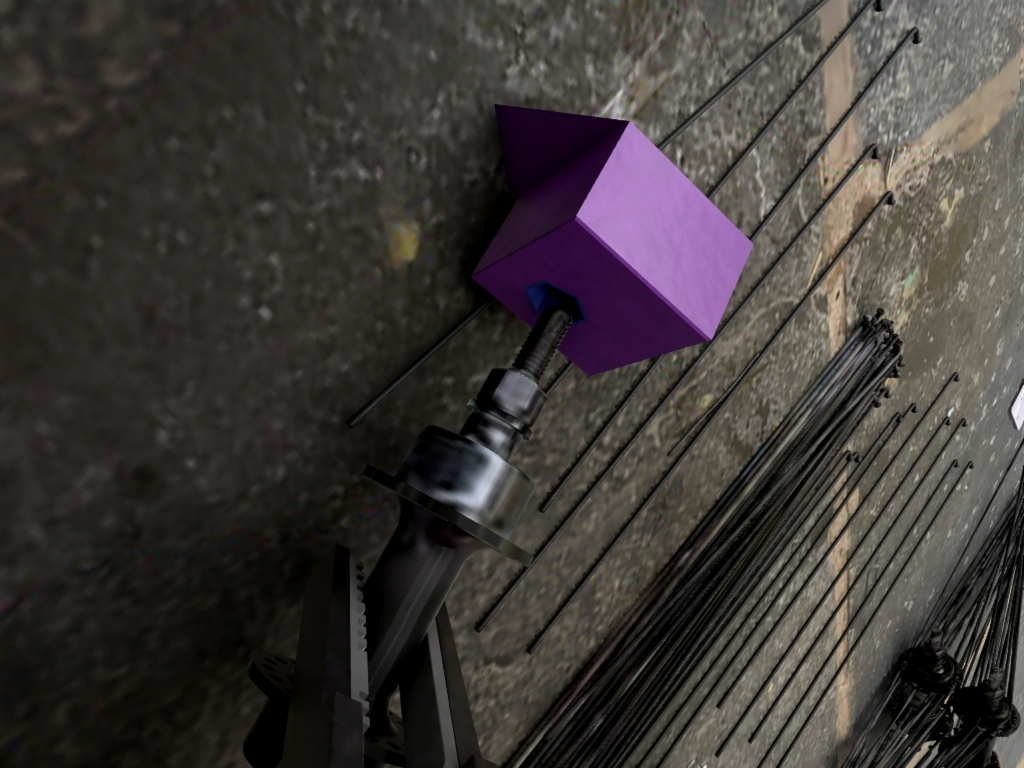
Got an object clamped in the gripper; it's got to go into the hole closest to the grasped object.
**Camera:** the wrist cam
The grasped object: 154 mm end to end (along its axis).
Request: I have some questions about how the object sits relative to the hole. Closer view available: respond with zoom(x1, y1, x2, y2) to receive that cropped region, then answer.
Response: zoom(430, 230, 700, 500)
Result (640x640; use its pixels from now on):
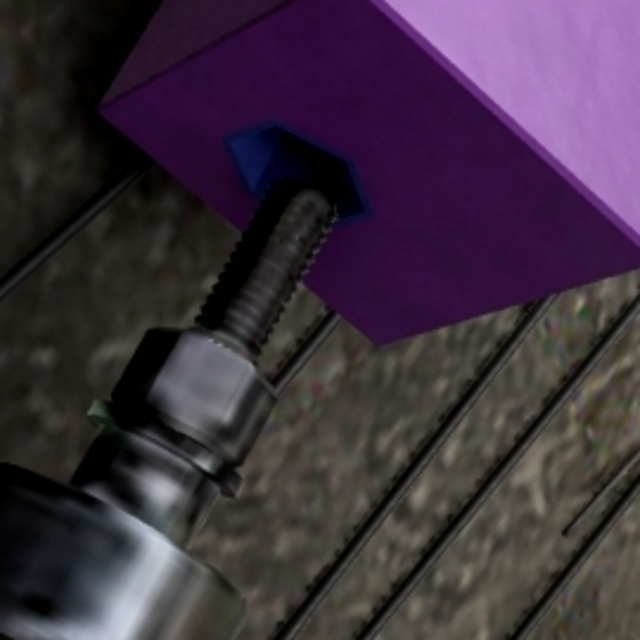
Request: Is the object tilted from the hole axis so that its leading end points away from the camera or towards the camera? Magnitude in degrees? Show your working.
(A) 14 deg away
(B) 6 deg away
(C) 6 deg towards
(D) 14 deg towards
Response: If it were straight, the object would be seen about 59° from end-on
It's seen about 73° from end-on
Its back end leans 73 - 59 = 14° away from the camera, so its leading end points towards the camera
Final answer: D
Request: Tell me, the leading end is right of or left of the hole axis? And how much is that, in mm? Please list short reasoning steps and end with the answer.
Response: Leading end at [308, 192], hole at [297, 176]
Gap along the axis ≈ 2.1 mm
Pushed straight in, it lands at [316, 175]
Its miss has a component of 16.7 px right
Scale that way ≈ 10.05 px/mm
Offset = 16.7 / 10.05 = 1.7 mm
Final answer: Right, 1.7 mm
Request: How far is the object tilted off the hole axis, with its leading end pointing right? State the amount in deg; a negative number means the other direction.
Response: 0
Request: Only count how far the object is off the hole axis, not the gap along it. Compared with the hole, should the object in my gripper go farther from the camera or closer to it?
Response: It should go farther from the camera.
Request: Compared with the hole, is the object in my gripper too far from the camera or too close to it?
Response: It's too close to the camera.
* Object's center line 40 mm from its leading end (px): [111, 546]
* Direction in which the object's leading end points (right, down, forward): [0.48, -0.86, 0.19]
